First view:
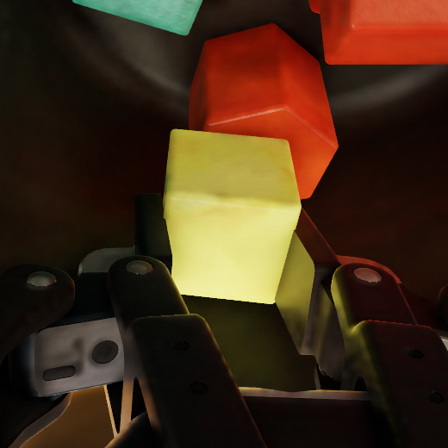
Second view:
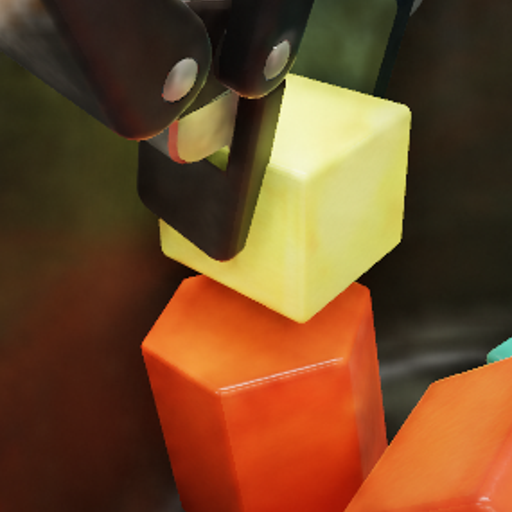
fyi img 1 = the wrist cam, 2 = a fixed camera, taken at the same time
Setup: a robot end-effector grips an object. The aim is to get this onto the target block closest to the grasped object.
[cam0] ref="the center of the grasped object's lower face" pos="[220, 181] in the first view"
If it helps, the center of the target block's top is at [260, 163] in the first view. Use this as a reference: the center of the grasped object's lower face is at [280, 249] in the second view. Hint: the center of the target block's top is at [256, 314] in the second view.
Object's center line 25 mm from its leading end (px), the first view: [223, 244]
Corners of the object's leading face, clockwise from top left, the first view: [171, 126], [288, 137], [266, 232], [160, 221]
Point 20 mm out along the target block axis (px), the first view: [266, 217]
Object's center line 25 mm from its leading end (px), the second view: [280, 127]
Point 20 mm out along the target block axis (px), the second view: [238, 215]
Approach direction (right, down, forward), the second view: [0.18, 0.90, 0.40]
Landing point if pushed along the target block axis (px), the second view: [285, 281]
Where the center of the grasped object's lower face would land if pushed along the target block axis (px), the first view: [220, 164]
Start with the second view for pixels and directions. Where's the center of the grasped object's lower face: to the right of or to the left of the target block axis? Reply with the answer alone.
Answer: Right
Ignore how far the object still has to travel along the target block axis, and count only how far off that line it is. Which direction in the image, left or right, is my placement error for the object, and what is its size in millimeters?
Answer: Right, 6.4 mm
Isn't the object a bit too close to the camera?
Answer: No
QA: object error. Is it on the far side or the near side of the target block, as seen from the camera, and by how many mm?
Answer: Far side, 9.2 mm
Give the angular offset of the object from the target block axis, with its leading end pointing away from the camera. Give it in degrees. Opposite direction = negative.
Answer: 5
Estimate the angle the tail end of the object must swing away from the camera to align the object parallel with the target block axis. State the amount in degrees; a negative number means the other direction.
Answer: 5
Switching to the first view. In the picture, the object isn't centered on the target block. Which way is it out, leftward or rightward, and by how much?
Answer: Leftward, 11.2 mm
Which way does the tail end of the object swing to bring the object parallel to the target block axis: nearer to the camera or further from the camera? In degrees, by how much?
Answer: Further, 9 degrees
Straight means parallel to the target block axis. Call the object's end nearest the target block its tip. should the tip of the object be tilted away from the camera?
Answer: no
